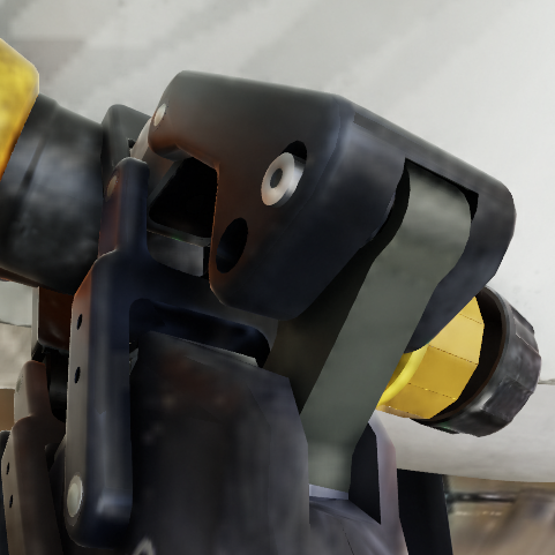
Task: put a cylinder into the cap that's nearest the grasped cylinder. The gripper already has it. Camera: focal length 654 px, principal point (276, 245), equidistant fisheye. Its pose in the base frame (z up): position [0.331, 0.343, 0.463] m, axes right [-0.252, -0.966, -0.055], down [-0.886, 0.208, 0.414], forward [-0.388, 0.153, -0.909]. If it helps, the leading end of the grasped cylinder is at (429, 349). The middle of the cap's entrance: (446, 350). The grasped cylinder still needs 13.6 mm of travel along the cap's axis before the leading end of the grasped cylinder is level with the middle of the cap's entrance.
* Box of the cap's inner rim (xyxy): [396, 288, 501, 416]
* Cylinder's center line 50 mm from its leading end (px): (299, 298)
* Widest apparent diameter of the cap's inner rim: 138 px
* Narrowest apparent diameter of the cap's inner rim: 91 px
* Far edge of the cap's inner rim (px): (410, 329)
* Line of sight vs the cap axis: 49 degrees
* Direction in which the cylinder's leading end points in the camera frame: [0.84, 0.36, 0.41]
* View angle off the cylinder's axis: 50 degrees
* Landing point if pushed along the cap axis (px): (456, 365)
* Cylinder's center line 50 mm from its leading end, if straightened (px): (308, 277)
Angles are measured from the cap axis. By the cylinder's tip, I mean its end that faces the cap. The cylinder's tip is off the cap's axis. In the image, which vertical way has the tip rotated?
Up
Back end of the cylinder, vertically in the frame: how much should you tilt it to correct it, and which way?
7°, up
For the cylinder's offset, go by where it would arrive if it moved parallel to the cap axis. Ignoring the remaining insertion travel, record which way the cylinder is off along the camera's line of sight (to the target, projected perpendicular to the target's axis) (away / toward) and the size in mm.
Toward, 8.4 mm
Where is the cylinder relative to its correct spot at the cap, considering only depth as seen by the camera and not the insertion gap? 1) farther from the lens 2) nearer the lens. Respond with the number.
2
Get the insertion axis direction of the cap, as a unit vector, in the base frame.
[-0.77, -0.60, -0.21]
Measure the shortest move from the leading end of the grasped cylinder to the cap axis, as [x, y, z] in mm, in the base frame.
[0.8, 1.9, -8.5]
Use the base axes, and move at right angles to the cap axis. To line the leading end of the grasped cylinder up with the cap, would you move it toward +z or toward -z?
-z
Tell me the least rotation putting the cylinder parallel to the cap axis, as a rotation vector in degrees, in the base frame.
[-1, 4, -6]
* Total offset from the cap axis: 8.7 mm
